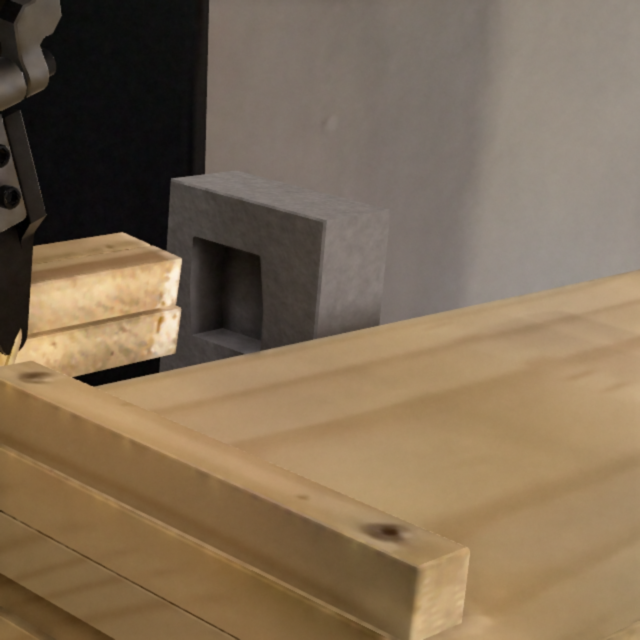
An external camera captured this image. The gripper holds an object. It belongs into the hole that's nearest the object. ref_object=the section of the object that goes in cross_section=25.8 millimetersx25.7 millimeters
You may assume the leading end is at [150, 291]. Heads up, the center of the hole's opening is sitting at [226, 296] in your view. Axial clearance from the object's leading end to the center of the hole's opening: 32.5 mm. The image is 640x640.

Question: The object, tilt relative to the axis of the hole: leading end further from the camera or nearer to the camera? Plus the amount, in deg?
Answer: 0 degrees
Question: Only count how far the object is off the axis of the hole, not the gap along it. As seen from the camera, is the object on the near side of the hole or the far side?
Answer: near
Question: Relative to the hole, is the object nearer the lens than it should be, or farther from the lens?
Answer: Nearer
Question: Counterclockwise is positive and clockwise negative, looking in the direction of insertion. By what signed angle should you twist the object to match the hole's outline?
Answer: +5°
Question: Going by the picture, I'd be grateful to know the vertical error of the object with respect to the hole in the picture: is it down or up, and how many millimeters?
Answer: Up, 5.4 mm
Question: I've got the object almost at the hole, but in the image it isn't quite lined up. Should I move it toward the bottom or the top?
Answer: bottom
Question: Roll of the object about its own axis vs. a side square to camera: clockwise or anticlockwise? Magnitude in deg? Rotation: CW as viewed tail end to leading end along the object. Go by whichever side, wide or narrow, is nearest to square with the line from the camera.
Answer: 26 degrees clockwise
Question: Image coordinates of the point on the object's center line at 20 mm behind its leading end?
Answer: [93, 302]
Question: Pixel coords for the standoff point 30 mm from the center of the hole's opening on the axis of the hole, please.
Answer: [148, 312]
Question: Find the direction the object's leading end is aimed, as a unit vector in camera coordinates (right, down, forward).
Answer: [0.65, -0.15, 0.74]
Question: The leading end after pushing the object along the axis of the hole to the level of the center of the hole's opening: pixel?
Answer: [234, 275]
